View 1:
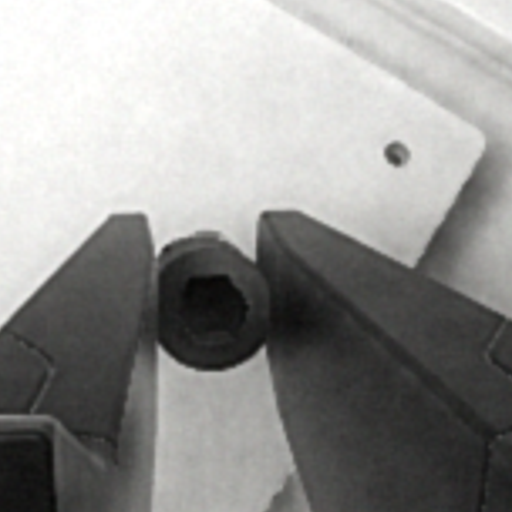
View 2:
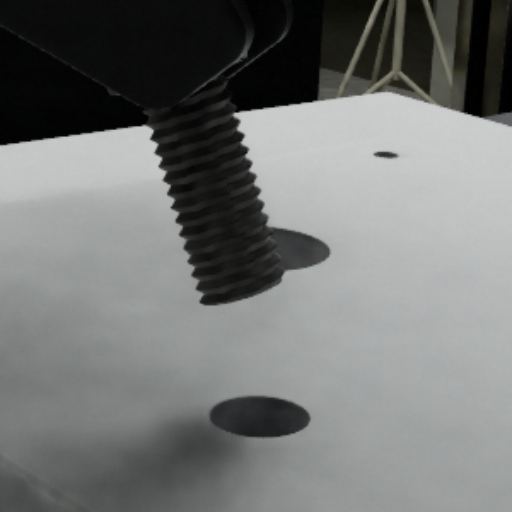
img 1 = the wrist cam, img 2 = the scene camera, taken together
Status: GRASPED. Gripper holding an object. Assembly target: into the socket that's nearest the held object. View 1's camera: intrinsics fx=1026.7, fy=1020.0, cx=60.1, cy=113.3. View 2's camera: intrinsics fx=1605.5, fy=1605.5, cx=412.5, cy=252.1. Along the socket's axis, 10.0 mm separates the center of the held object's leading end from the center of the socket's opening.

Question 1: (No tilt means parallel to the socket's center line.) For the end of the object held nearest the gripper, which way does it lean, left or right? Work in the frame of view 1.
left
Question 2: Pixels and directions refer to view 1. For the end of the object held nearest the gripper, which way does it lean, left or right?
left
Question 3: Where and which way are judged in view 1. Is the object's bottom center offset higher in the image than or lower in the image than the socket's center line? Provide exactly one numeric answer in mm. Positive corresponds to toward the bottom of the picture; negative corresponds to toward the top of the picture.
3.2
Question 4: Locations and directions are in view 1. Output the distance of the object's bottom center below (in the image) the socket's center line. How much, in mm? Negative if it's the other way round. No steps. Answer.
3.2
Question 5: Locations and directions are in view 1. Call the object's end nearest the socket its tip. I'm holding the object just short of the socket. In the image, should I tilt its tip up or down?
Down
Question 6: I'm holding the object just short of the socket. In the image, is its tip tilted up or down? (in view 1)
Up
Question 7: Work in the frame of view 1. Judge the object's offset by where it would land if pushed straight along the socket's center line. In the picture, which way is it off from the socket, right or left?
left
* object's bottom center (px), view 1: (185, 268)
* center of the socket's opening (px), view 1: (209, 261)
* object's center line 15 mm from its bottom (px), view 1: (198, 287)
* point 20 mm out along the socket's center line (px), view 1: (234, 225)
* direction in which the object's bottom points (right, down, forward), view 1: [0.03, 0.01, 1.00]
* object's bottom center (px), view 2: (243, 290)
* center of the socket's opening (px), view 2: (259, 415)
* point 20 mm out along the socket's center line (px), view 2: (270, 202)
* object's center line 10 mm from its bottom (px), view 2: (212, 186)
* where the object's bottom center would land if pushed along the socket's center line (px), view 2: (238, 391)
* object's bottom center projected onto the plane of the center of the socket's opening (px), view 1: (176, 283)
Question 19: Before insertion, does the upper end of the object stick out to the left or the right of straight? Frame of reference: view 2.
left
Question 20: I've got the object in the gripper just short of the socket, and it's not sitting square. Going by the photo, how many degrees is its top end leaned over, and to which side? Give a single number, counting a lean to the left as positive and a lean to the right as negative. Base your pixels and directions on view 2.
18.9°
